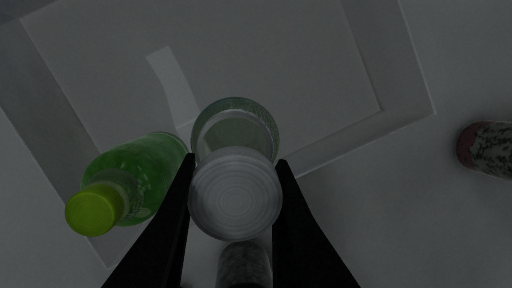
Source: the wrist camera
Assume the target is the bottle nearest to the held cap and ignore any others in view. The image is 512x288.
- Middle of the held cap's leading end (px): [235, 187]
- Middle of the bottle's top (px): [235, 153]
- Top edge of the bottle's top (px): [235, 117]
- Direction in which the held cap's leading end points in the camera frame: [-0.09, -0.29, 0.95]
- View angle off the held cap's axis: 27°
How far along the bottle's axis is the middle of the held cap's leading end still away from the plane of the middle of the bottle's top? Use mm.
Can't tell exactly from nearly end-on: probably 0 to 12 mm. A side view would settle it.
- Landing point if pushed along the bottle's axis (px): [235, 182]
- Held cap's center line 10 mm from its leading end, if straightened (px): [235, 195]
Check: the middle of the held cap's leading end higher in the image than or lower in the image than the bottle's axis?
Lower
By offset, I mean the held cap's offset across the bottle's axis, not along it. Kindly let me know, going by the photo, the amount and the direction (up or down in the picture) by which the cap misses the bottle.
Down, 14.3 mm
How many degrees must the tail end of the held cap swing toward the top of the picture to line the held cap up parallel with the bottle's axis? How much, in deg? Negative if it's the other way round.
7
